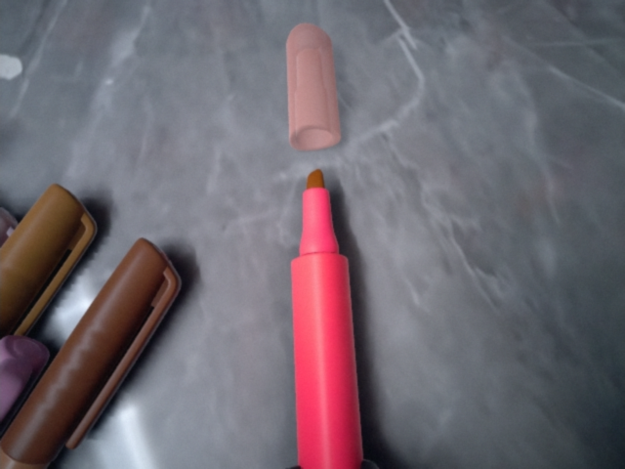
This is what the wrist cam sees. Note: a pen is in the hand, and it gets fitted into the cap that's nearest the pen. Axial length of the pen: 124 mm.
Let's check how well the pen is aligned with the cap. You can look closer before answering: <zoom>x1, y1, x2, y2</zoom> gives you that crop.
<zoom>230, 70, 420, 260</zoom>
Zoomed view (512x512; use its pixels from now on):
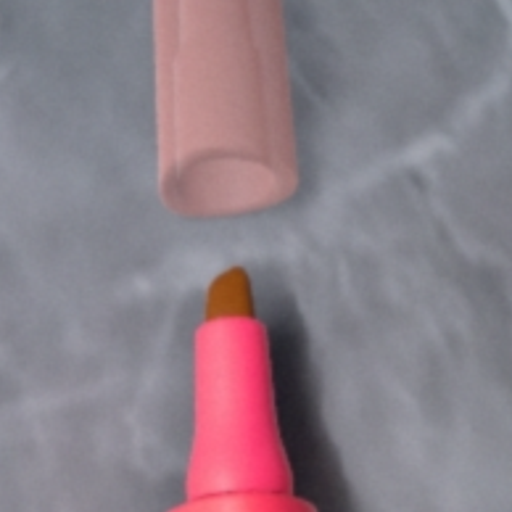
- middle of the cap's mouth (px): (225, 185)
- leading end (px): (231, 266)
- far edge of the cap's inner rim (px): (226, 208)
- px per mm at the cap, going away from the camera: 4.5
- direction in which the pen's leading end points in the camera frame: [-0.05, -0.96, 0.27]
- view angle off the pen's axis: 64 degrees
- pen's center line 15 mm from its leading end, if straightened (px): (239, 400)
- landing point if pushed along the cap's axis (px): (225, 175)
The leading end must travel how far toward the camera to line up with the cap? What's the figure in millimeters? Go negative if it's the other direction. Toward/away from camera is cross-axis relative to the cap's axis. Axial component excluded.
-2
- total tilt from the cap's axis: 1 degree
